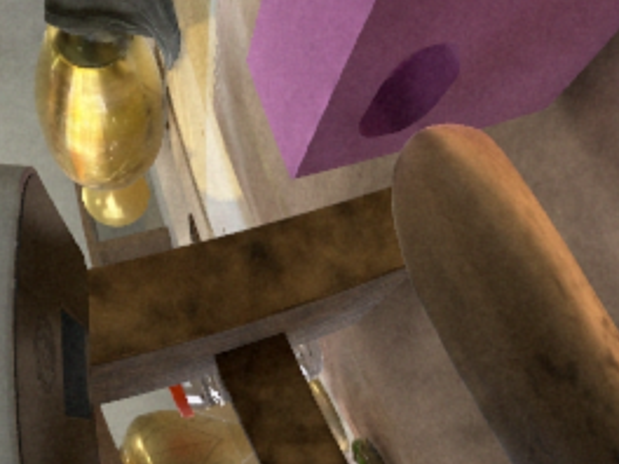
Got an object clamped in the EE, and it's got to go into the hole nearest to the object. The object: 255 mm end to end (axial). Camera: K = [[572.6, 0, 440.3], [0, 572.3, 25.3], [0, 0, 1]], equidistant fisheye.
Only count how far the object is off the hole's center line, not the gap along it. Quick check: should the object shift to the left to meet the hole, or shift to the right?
It should shift to the right.

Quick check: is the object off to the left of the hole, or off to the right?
It's off to the left.

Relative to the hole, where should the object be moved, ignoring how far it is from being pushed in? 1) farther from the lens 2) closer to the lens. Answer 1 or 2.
1

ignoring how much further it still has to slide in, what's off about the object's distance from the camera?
it's too close
